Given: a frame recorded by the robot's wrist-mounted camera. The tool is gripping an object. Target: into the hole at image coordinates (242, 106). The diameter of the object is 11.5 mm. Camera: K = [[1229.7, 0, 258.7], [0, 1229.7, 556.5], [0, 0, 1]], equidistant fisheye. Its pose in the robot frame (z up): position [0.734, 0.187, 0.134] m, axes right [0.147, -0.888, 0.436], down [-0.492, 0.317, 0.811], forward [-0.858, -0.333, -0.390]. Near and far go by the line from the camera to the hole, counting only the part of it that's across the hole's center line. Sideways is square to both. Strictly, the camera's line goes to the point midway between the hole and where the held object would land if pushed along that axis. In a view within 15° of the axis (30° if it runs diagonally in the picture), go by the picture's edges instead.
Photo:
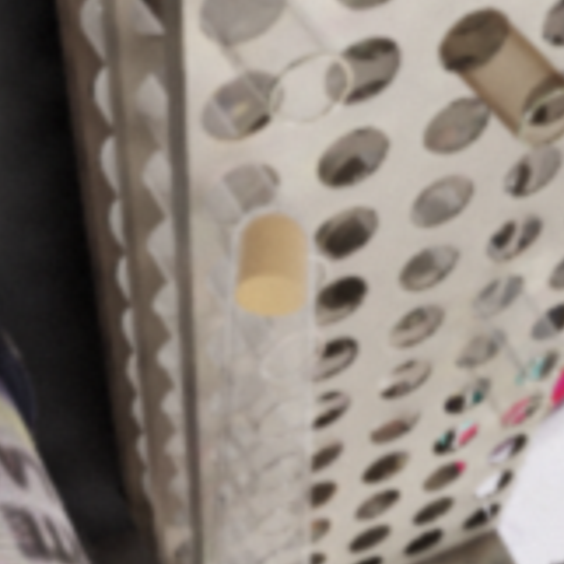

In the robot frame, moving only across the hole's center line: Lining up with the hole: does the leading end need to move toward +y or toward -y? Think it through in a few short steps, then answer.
Move to the right ≈ 4.8 mm, along [0.53, -0.85, 0.00]
Move further from the camera ≈ -4.9 mm, along [-0.85, -0.53, 0.00]
y: 4.8 × -0.85 + -4.9 × -0.53 = -1.5 mm
Final answer: -y
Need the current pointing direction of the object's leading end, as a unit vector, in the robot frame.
[0.13, -0.45, -0.88]
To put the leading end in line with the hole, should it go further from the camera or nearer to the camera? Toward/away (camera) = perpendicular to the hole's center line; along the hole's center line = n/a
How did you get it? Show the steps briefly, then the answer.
Leading end at (274, 213), hole at (242, 106)
Gap along the axis ≈ 15.3 mm
Pushed straight in, it lands at (227, 143)
Its miss has a component of 22.1 px further from the camera
Scale that way ≈ 4.52 px/mm
Offset = 22.1 / 4.52 = 4.9 mm
Final answer: nearer
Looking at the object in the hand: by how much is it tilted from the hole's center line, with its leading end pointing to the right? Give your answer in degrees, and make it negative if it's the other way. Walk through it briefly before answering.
Leading end at (274, 213)
50 mm back along its center line: (261, 548)
If it were straight, that would be at (459, 501)
The difference has a component of 190.3 px to the left
At about 8.4 px/mm, that's 190.3 / 8.4 = 22.7 mm
Its tail end leans asin(22.7 / 50) = 27° that way, so its leading end points to the right
Final answer: +27
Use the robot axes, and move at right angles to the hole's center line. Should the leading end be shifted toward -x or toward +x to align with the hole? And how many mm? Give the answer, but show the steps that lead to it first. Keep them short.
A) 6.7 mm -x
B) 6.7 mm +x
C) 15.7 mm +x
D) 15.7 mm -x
Move to the right ≈ 4.8 mm, along [0.53, -0.85, 0.00]
Move further from the camera ≈ -4.9 mm, along [-0.85, -0.53, 0.00]
x: 4.8 × 0.53 + -4.9 × -0.85 = 6.7 mm
Final answer: B
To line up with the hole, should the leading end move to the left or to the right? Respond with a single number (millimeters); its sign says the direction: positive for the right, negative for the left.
+4.8
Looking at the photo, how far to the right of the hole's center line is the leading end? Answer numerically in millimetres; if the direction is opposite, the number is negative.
-4.8
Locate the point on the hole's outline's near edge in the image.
(225, 81)
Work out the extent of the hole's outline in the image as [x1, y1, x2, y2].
[200, 71, 283, 141]
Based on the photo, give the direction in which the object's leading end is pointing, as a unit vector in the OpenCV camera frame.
[0.04, -0.92, 0.38]
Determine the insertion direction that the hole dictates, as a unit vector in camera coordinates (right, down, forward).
[-0.44, -0.81, 0.39]
